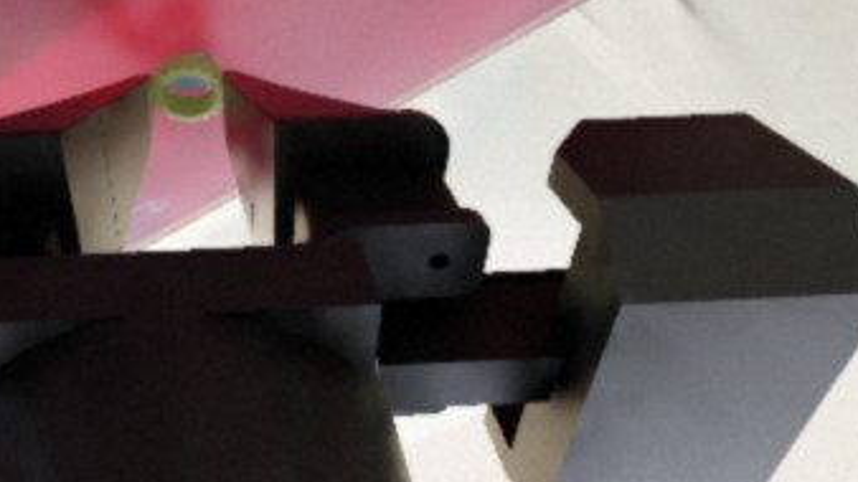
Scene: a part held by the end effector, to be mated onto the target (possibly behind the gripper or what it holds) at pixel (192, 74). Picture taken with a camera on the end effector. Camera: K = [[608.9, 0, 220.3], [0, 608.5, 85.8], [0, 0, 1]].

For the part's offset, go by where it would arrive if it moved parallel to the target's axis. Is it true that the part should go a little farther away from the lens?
Yes
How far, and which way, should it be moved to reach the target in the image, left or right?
1 mm right
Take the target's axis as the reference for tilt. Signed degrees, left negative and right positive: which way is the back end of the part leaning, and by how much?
-13°
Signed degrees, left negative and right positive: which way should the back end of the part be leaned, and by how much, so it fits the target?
+13°
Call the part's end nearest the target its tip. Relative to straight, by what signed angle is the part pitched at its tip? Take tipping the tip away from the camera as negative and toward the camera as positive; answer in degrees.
-5°
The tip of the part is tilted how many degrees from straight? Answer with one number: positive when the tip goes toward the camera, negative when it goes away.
-5°
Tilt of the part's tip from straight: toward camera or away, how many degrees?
Away, 5°
